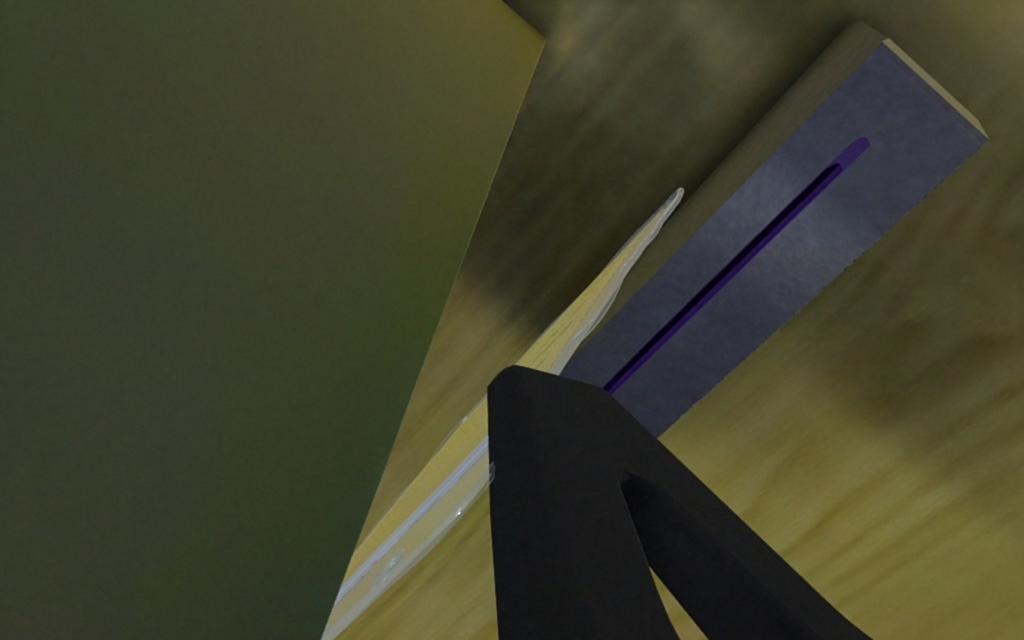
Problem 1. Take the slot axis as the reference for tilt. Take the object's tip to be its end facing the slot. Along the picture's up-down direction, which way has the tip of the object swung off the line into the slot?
Upward
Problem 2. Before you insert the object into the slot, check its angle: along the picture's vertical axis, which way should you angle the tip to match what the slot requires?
Down
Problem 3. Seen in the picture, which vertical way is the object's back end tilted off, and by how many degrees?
Down, 4°
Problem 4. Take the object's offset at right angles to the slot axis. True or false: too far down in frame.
True
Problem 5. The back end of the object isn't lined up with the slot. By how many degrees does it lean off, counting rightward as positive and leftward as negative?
+4°
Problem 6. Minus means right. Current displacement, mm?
26.9 mm
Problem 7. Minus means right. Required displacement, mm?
-26.9 mm
